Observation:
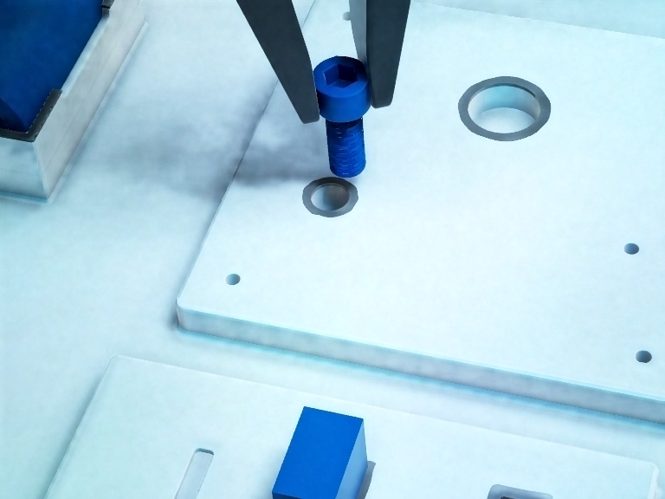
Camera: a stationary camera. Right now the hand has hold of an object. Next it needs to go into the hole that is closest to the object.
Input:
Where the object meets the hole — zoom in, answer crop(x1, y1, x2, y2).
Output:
crop(270, 40, 460, 230)
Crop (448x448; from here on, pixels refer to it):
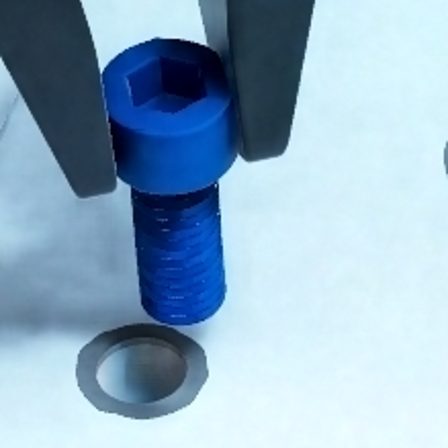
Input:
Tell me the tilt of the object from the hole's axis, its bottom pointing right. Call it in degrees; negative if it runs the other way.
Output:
0
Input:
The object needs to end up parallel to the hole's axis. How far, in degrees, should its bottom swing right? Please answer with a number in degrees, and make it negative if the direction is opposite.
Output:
0
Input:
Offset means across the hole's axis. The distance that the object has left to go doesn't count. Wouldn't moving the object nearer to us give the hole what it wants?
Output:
Yes
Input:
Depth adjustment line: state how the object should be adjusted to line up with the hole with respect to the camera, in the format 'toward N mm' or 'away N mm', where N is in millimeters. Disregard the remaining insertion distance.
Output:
toward 4 mm
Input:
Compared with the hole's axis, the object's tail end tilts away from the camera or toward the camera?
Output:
Toward
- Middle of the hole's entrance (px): (141, 370)
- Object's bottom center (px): (183, 298)
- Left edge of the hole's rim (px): (95, 374)
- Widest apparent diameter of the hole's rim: 91 px
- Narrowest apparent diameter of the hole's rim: 65 px
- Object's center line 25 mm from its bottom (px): (168, 114)
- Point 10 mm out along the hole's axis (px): (135, 297)
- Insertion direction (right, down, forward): [0.06, 0.67, 0.74]
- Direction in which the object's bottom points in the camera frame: [0.06, 0.64, 0.77]
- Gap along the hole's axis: 5 mm
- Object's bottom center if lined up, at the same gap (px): (138, 331)
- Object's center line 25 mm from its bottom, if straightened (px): (169, 105)
